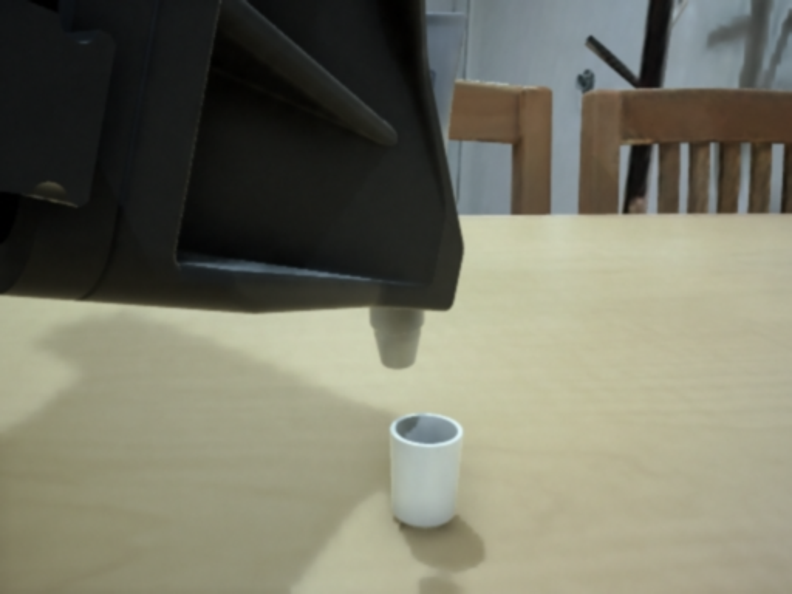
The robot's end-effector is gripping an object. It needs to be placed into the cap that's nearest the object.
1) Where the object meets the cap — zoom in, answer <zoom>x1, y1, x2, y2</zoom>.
<zoom>300, 270, 540, 510</zoom>
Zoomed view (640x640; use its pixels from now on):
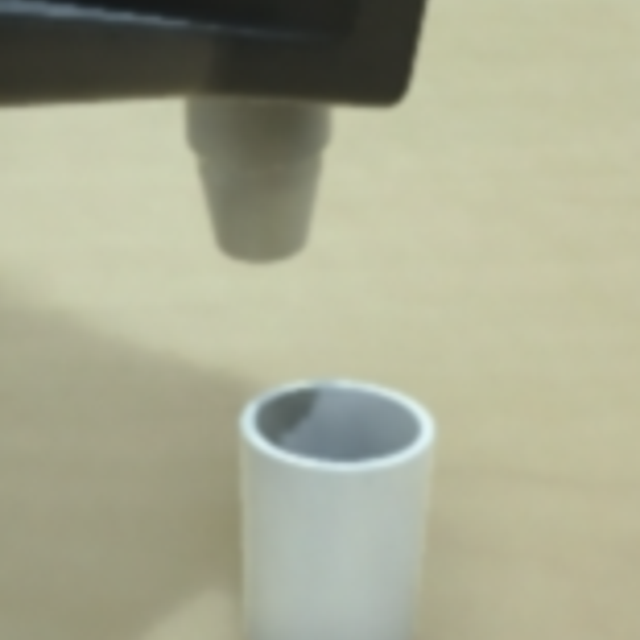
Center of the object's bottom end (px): (261, 245)
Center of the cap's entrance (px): (337, 423)
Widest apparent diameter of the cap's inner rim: 166 px
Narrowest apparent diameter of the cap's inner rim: 76 px
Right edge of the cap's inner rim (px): (421, 427)
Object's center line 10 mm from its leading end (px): (259, 123)
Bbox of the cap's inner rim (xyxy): [255, 386, 421, 462]
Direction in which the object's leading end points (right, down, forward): [0.02, 0.91, 0.41]
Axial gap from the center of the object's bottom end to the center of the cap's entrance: 15 mm
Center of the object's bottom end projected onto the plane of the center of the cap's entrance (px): (254, 435)
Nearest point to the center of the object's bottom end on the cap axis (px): (347, 236)
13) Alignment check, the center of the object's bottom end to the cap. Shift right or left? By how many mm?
Right, 6 mm
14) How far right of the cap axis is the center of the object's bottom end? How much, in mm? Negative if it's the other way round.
-6
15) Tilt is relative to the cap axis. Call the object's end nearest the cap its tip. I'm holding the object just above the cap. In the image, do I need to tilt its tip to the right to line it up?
No
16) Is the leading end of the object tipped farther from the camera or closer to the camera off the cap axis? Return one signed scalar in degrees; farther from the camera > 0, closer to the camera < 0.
8.2
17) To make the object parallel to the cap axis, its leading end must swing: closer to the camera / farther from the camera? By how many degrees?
Closer, 8.2°
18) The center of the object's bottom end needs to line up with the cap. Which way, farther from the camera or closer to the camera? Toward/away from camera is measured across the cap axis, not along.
Farther
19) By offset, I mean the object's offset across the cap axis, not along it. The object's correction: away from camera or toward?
Away from the camera.
